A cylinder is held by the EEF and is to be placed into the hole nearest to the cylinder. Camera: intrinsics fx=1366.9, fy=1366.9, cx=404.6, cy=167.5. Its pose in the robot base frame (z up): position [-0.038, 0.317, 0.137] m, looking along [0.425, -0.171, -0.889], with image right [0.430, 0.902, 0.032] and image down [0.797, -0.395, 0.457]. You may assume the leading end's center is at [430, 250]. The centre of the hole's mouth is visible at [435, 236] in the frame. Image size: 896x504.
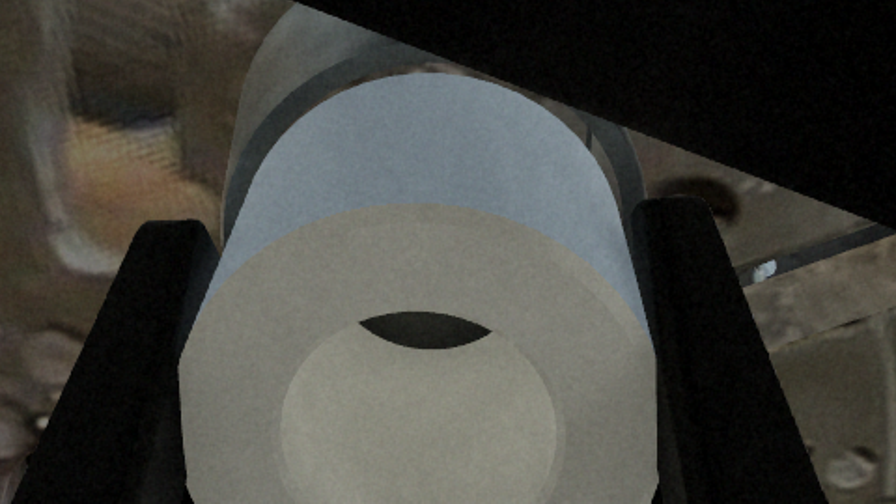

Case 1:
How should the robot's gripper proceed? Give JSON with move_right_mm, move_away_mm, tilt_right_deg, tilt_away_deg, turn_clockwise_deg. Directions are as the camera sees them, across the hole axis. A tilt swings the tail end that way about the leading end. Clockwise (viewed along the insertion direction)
{"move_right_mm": 0.6, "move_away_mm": 0.2, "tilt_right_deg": 4, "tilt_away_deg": 7, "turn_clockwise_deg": 0}
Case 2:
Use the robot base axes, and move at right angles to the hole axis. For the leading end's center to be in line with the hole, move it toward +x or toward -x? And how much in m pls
0.0004 m +x
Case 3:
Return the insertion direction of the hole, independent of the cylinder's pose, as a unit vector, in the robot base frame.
[0.00, 0.00, -1.00]
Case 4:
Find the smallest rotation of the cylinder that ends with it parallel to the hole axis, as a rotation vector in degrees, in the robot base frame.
[-1, 8, 0]
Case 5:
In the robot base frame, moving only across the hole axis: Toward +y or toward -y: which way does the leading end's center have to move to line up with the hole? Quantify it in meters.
0.0005 m +y
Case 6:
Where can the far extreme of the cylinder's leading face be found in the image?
[445, 414]
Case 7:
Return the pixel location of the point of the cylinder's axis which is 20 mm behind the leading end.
[423, 355]
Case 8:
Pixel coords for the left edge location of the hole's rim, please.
[247, 255]
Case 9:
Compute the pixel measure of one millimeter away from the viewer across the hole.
9.3
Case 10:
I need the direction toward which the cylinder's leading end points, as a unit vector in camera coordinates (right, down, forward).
[0.04, -0.35, 0.93]
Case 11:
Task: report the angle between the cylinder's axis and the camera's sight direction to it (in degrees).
24
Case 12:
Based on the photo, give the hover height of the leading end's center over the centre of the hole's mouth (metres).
0.0027
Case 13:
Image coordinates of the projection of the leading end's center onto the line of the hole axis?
[436, 251]
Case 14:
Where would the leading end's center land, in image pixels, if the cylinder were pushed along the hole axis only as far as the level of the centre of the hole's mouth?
[428, 235]
